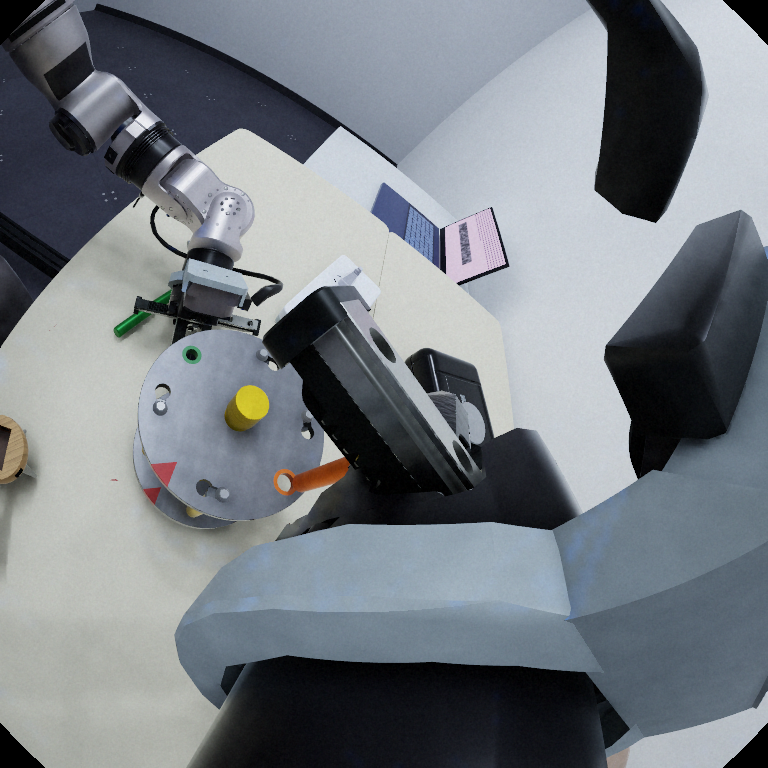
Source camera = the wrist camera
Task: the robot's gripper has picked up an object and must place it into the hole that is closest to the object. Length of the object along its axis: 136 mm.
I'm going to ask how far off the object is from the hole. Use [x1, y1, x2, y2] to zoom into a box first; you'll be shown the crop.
[250, 430, 350, 530]
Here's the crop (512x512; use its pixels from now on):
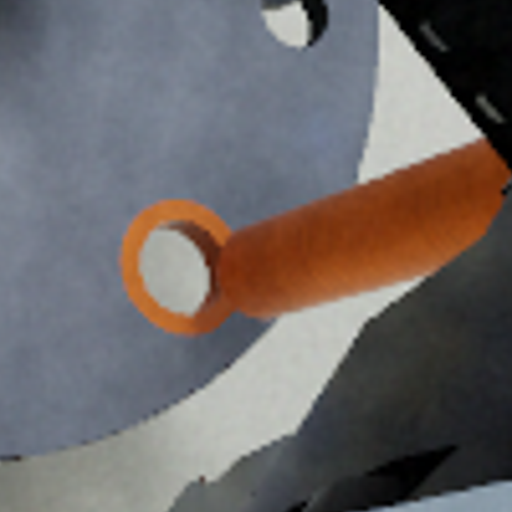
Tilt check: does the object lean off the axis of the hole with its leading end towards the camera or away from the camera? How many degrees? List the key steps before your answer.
If it were straight, the object would be seen about 29° from end-on
It's seen about 28° from end-on
Its back end leans 29 - 28 = 1° towards the camera, so its leading end points away from the camera
Final answer: away, 1°
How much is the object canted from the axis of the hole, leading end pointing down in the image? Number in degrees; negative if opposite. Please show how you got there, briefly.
Leading end at (247, 276)
50 mm back along its center line: (463, 206)
If it were straight, that would be at (464, 189)
The difference has a component of 14.9 px down in the image
At about 9.68 px/mm, that's 14.9 / 9.68 = 1.5 mm
Its back end leans asin(1.5 / 50) = 2° that way, so its leading end points up in the image
Final answer: -2
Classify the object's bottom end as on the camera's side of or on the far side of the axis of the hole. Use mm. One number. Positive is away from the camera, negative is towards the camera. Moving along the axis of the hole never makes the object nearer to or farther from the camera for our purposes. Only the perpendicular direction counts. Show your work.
Leading end at (247, 276), hole at (183, 267)
Gap along the axis ≈ 11.2 mm
Pushed straight in, it lands at (208, 291)
Its miss has a component of 13.6 px away from the camera
Scale that way ≈ 6.71 px/mm
Offset = 13.6 / 6.71 = 2.0 mm
Final answer: 2.0
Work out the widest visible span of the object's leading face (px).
78 px
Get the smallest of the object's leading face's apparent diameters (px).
68 px
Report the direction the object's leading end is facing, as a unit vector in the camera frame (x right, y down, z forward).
[-0.64, 0.37, 0.68]
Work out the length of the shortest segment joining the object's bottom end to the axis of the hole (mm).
4.6 mm
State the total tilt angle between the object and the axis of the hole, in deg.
2°
